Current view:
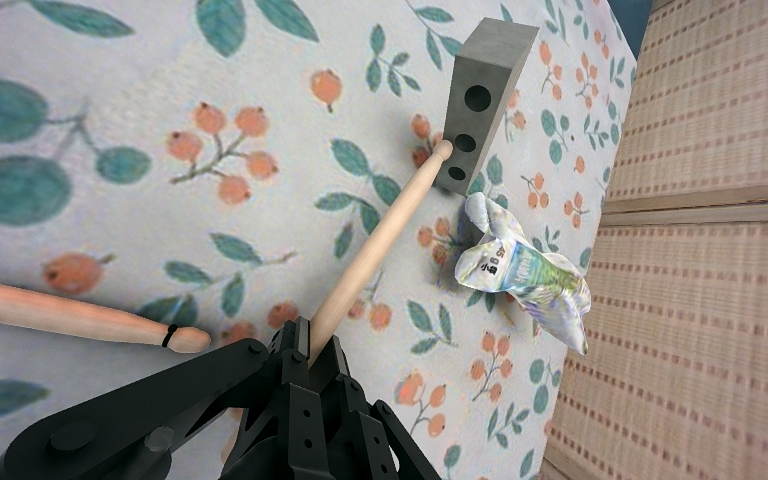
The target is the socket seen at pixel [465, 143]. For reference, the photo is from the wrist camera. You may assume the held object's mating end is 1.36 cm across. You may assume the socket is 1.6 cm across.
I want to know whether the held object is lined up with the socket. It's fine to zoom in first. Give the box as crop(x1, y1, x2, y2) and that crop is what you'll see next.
crop(400, 100, 500, 200)
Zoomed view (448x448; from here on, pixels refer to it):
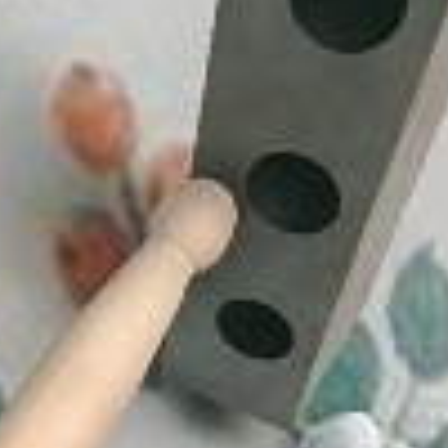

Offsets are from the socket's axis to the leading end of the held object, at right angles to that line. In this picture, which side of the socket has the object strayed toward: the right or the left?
It has strayed toward the left.

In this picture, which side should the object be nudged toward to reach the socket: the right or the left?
It should be nudged toward the right.

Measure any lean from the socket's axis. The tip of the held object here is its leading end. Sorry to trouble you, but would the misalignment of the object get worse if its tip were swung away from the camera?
No

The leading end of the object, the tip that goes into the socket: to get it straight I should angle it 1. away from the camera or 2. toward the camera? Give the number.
1

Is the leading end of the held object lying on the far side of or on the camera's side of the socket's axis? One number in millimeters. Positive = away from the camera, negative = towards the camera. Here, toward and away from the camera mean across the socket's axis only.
8.2

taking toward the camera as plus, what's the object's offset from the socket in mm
-8.2 mm

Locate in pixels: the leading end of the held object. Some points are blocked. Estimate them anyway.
(214, 191)

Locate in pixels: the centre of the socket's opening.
(291, 194)

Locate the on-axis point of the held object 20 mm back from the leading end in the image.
(156, 277)

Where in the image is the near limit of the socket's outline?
(315, 161)

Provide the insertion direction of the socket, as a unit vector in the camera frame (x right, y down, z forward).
[0.54, -0.80, 0.26]

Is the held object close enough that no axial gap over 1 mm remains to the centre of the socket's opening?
Yes

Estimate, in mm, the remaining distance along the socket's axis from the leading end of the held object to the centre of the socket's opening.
0.3 mm

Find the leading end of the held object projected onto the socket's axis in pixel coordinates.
(291, 196)

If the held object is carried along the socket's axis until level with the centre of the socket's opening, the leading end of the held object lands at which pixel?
(215, 190)

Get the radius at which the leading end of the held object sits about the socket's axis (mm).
13.6
